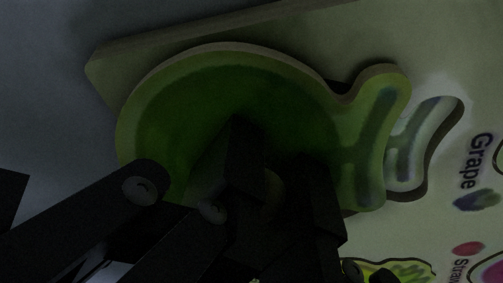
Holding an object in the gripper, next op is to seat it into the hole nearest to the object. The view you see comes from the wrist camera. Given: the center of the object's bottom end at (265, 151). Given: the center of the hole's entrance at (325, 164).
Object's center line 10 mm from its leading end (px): (265, 183)
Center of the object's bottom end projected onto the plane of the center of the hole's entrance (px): (265, 132)
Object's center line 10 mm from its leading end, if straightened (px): (264, 187)
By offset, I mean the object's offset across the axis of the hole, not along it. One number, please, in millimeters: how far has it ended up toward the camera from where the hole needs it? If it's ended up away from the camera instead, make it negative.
+12.3 mm
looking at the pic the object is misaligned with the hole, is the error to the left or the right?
to the left
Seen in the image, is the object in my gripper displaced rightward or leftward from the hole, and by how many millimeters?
Leftward, 13.9 mm
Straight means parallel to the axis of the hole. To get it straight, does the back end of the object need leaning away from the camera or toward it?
Away from the camera
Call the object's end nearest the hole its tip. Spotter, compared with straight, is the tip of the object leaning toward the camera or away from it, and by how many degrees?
Away from the camera, 7°
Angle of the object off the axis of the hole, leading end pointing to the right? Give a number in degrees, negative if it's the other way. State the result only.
-2
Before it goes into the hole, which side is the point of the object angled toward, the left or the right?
It's angled toward the left.
